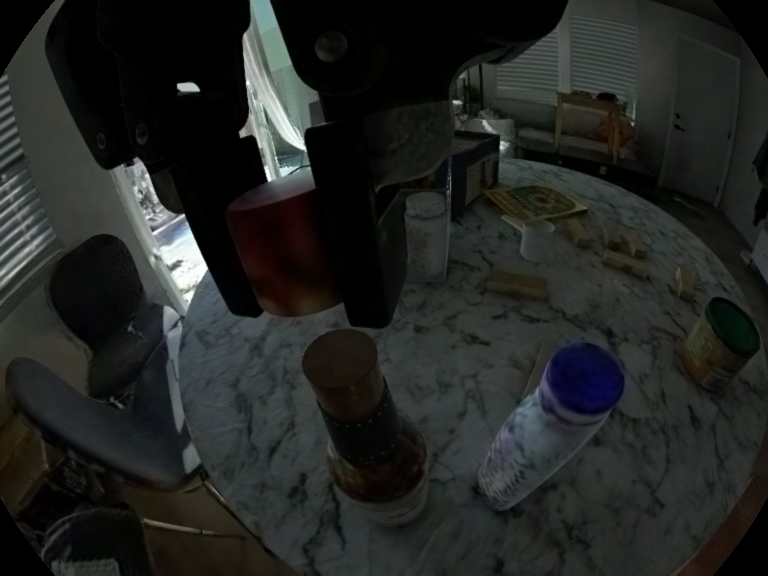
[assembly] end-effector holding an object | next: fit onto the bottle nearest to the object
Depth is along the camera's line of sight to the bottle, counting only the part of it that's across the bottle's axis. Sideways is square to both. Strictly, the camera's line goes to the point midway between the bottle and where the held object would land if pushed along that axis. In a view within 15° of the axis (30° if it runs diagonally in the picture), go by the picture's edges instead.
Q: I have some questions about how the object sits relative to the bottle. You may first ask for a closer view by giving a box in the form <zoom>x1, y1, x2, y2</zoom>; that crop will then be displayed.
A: <zoom>180, 160, 480, 460</zoom>
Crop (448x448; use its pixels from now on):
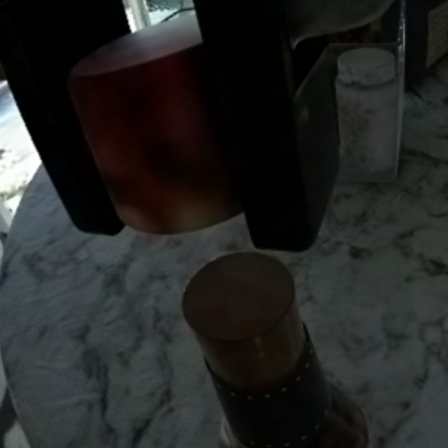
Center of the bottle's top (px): (236, 292)
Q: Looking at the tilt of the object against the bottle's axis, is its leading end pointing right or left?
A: Right
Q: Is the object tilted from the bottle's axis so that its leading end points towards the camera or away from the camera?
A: Towards
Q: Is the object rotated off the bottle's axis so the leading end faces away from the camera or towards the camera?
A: Towards
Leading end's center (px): (199, 176)
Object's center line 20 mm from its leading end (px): (156, 43)
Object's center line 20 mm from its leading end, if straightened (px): (162, 44)
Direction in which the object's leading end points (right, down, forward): [0.17, 0.81, 0.56]
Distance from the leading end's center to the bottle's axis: 0.5 mm
